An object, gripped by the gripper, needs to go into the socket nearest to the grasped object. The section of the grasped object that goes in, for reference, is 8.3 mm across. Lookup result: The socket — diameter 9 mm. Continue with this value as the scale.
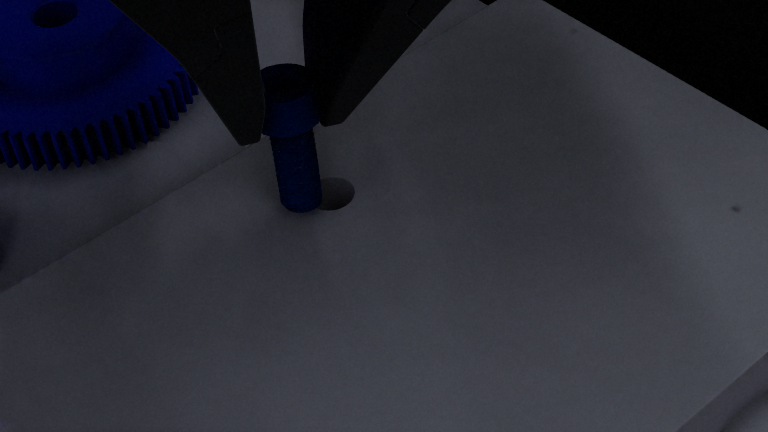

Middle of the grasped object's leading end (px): (301,199)
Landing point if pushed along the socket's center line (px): (302,204)
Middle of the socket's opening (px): (330,192)

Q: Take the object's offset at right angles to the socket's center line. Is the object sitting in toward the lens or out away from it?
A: in

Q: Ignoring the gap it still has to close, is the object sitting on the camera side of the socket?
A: Yes
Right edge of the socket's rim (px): (353,189)
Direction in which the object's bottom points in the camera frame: [0.08, 0.75, 0.66]
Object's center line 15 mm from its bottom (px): (291,139)
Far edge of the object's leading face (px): (299,186)

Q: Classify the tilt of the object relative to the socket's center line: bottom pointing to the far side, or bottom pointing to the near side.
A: Near side

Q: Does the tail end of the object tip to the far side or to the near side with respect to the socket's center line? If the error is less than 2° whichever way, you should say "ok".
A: Far side
